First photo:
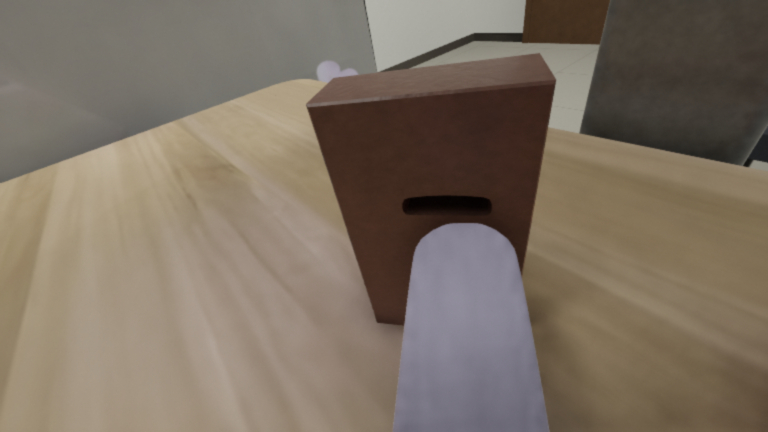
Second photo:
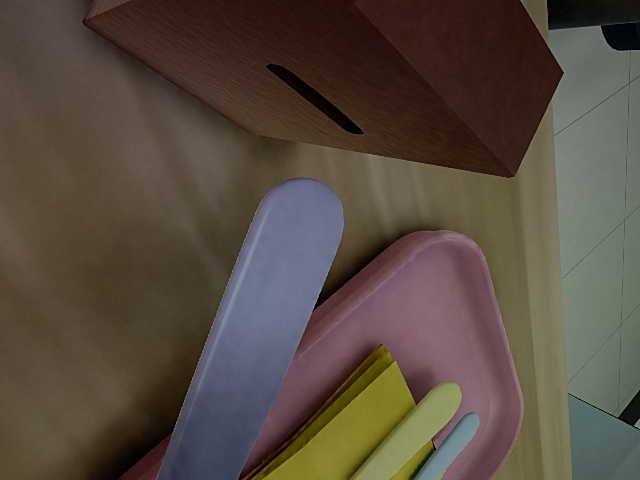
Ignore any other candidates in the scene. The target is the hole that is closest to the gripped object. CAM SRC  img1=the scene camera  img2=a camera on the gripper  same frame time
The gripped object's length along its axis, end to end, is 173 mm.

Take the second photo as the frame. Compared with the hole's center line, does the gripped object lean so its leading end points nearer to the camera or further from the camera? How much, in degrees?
Further, 3.4 degrees

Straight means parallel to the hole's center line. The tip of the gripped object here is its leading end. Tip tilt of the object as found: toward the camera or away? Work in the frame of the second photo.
As found, the tip is tilted 3.4° away from the camera.

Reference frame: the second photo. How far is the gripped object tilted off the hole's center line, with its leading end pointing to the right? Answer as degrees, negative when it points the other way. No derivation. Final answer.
-2.6

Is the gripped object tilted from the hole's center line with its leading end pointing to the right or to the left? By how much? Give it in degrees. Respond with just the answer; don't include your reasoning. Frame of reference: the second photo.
Left, 2.6 degrees

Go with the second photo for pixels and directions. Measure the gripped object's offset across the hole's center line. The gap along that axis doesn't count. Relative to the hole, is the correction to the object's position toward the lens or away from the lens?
Away from the lens

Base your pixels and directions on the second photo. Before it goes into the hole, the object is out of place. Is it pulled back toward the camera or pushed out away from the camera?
Pulled back

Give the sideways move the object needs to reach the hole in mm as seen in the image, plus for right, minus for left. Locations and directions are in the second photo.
-7.3 mm
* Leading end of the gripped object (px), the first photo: (465, 225)
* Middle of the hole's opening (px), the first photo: (445, 205)
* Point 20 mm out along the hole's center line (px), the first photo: (439, 262)
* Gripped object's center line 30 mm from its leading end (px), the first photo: (462, 352)
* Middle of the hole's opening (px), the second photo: (319, 102)
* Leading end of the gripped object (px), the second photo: (323, 183)
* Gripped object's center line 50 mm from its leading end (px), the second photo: (209, 445)
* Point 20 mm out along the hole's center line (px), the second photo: (271, 198)
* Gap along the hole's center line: 13.4 mm
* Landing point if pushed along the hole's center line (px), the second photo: (355, 119)
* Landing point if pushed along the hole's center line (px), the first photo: (466, 190)
